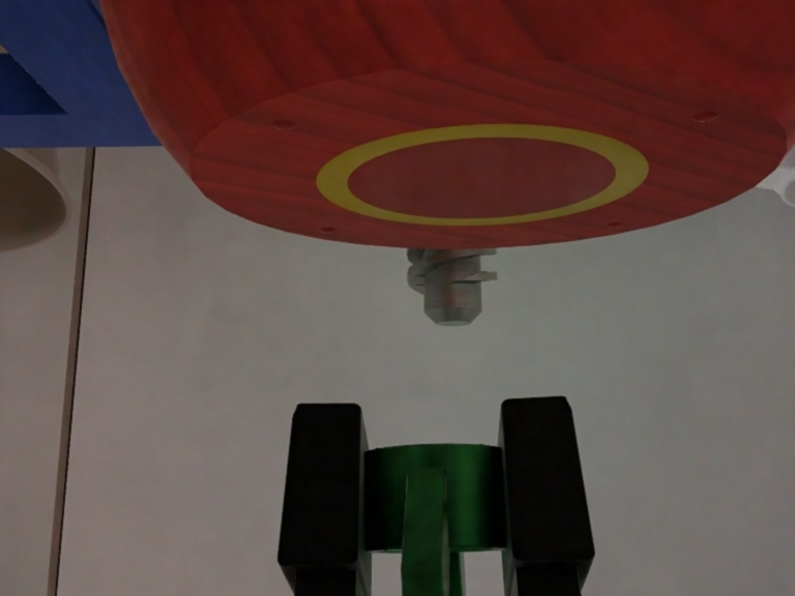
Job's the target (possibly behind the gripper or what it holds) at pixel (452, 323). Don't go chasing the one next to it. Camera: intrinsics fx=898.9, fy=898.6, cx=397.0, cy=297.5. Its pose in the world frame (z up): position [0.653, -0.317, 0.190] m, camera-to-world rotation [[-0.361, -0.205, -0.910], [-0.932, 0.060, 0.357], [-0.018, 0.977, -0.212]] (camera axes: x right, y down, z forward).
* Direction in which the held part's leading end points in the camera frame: [-0.02, -0.95, 0.30]
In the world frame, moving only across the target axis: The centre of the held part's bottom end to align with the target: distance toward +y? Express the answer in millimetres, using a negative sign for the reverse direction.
-1.8
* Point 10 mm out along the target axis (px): (452, 407)
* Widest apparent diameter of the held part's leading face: 155 px
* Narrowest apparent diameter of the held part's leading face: 21 px
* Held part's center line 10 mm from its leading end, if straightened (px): (433, 541)
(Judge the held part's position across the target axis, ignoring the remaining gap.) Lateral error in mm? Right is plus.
-2.1 mm
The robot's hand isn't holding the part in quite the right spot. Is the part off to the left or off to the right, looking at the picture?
It's off to the left.
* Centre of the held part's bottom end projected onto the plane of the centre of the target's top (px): (435, 322)
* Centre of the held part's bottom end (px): (434, 452)
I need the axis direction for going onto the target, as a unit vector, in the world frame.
[0.00, 0.00, -1.00]
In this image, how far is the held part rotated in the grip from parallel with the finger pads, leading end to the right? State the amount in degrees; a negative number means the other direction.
0.0
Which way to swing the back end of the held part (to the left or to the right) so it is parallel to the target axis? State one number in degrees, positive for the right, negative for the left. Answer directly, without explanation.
-2.4
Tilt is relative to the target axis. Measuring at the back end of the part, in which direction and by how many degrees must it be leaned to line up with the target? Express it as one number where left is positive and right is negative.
+2.4°
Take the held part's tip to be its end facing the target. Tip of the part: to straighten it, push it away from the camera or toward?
Toward
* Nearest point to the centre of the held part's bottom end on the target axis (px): (452, 453)
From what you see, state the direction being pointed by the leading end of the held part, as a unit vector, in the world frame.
[-0.07, 0.07, -1.00]
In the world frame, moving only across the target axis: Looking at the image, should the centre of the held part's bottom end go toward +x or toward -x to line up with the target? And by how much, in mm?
-x, 1.3 mm
